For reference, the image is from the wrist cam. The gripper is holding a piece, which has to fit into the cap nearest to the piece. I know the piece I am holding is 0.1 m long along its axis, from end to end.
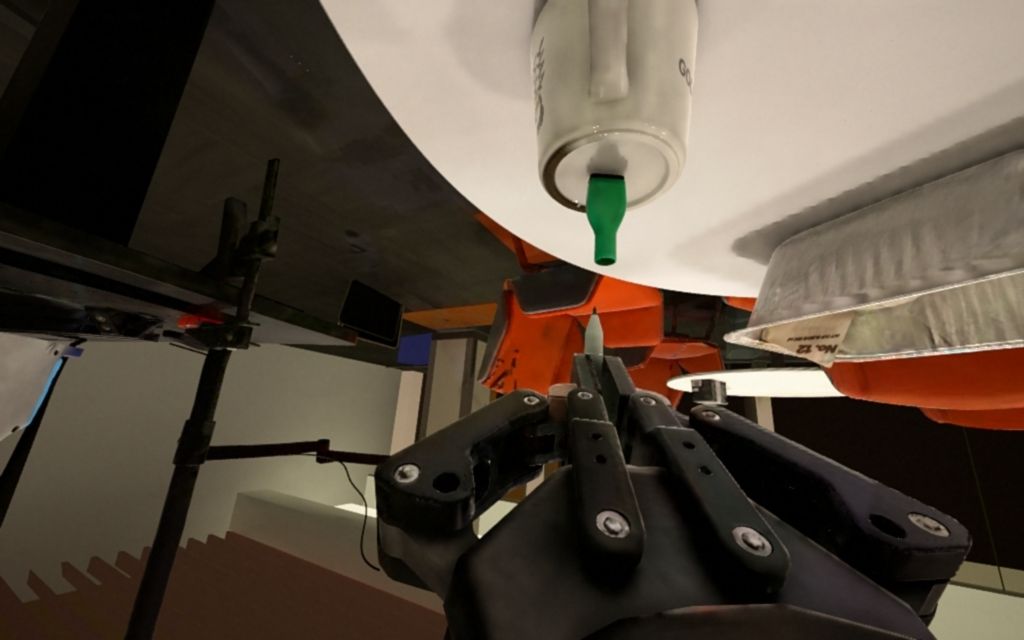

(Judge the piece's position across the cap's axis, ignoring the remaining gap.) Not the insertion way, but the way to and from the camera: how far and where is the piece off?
2.4 mm too far from the camera
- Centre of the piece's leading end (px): [594, 305]
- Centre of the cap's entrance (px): [605, 261]
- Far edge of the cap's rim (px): [605, 265]
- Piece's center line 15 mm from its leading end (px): [593, 335]
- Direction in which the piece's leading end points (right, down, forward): [0.09, -0.96, 0.26]
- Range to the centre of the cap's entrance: 19.1 cm
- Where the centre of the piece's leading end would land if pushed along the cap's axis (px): [595, 264]
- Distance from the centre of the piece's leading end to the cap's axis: 5.3 mm
